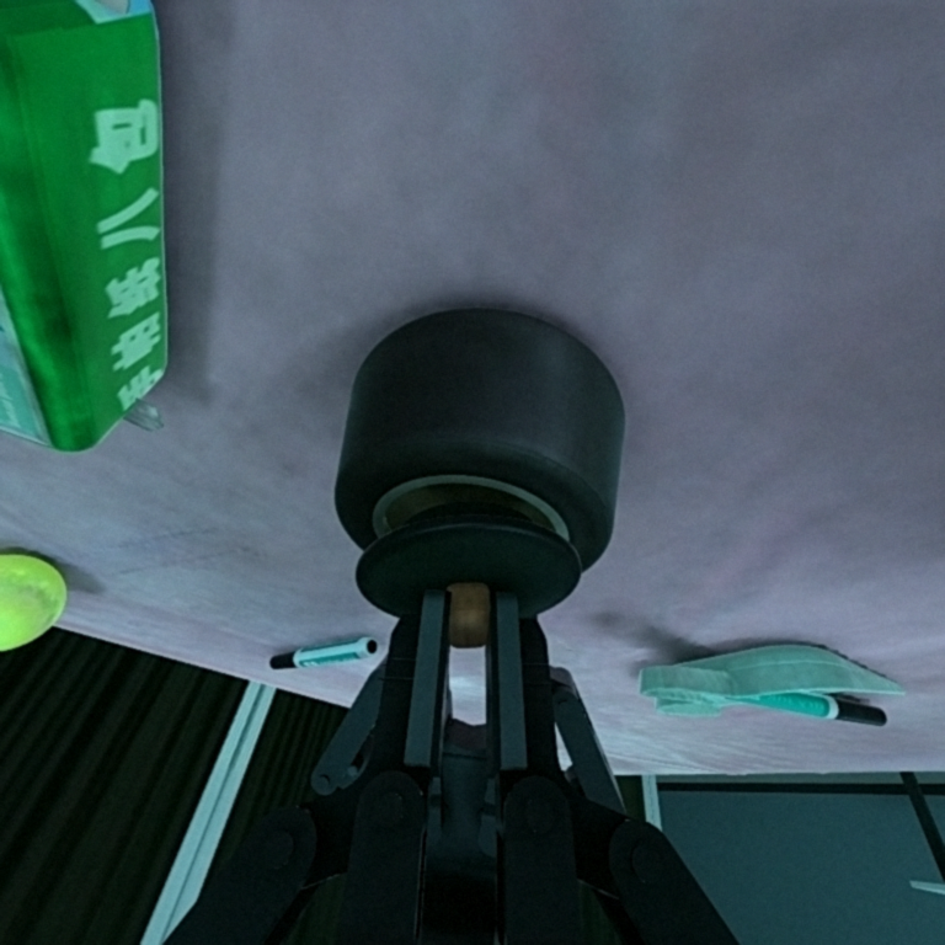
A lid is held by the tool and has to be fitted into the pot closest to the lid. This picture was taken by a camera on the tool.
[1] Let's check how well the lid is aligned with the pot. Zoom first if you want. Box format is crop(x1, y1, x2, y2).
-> crop(300, 370, 670, 740)
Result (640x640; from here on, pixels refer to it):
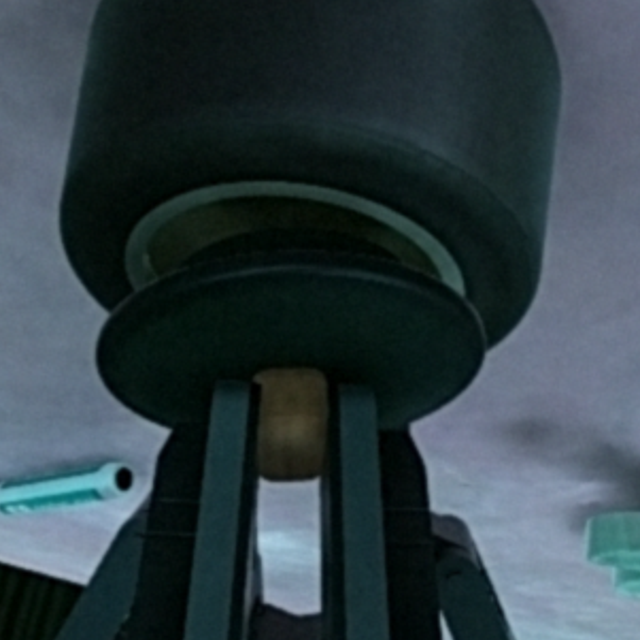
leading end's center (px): (289, 300)
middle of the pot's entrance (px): (291, 291)
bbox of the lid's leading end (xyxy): [164, 225, 414, 358]
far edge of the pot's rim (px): (281, 359)
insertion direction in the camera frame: [0.12, -0.76, 0.64]
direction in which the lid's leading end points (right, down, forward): [-0.03, -0.77, 0.64]
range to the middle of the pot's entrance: 14.0 cm
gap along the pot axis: 5.5 mm
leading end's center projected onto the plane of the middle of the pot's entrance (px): (293, 272)
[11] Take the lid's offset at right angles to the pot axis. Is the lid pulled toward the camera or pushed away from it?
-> pulled
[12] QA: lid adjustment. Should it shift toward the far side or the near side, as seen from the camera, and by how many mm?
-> Far side, 6.1 mm
